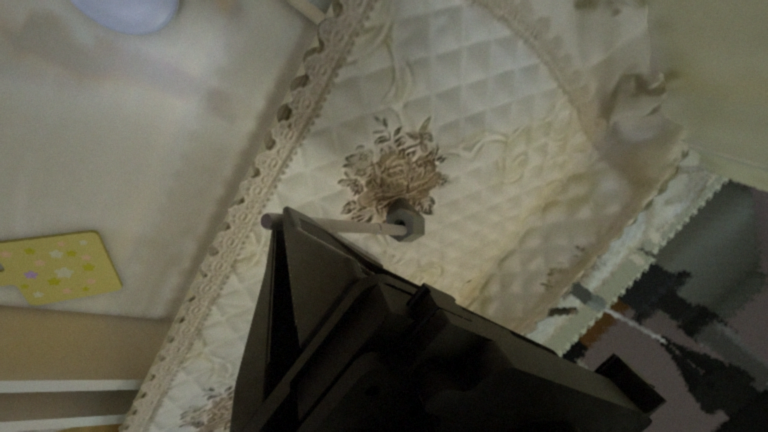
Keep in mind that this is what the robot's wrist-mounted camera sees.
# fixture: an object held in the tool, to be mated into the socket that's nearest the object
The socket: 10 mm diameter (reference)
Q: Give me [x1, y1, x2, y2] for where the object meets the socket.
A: [360, 190, 460, 290]
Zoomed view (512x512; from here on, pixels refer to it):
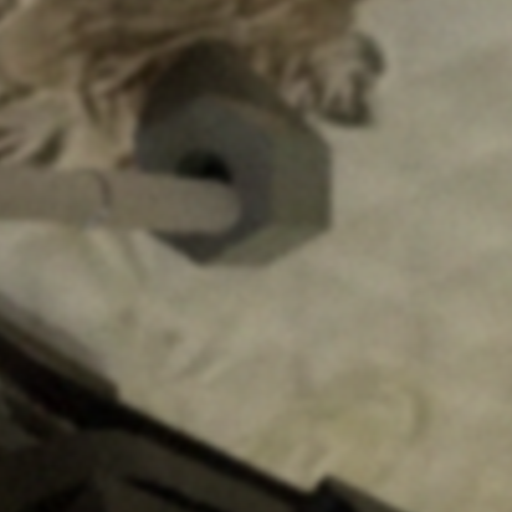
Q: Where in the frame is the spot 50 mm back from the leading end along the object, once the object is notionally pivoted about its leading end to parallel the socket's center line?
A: [79, 194]
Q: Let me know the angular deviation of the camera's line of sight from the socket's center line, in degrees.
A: 22.0 degrees
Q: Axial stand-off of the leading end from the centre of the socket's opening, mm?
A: 3 mm
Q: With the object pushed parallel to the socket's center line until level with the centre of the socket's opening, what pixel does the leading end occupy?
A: [222, 207]
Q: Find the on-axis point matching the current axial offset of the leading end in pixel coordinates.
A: [195, 179]
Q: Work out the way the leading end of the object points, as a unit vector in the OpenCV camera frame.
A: [0.41, 0.07, 0.91]
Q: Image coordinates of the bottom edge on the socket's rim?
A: [197, 210]
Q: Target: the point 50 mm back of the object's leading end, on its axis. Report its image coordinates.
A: [81, 197]
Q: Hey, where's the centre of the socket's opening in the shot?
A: [201, 179]
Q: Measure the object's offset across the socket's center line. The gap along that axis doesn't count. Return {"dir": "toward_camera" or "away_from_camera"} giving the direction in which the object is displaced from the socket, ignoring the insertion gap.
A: {"dir": "toward_camera"}
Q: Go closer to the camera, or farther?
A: Farther.
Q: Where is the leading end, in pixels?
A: [216, 207]
